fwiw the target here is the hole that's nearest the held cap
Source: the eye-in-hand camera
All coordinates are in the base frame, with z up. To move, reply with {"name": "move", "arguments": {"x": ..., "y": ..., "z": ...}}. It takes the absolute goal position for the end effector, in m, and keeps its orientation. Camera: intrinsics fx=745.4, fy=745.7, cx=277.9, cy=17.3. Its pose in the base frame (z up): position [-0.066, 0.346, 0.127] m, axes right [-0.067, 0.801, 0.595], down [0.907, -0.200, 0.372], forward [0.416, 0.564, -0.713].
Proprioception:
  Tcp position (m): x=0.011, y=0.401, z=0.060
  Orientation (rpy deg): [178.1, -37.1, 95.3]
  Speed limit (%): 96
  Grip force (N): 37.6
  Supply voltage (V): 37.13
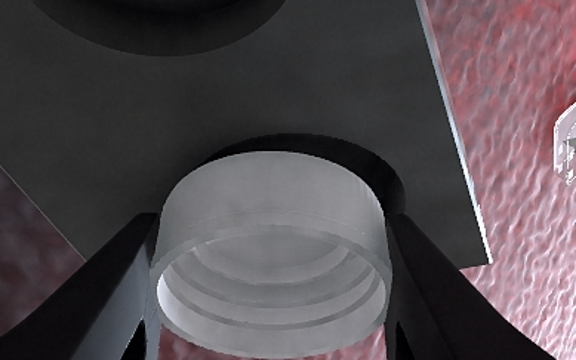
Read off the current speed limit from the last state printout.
96%
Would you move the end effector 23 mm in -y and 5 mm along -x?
{"name": "move", "arguments": {"x": 0.006, "y": 0.378, "z": 0.060}}
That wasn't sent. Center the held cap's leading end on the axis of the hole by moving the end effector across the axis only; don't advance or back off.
{"name": "move", "arguments": {"x": 0.011, "y": 0.404, "z": 0.062}}
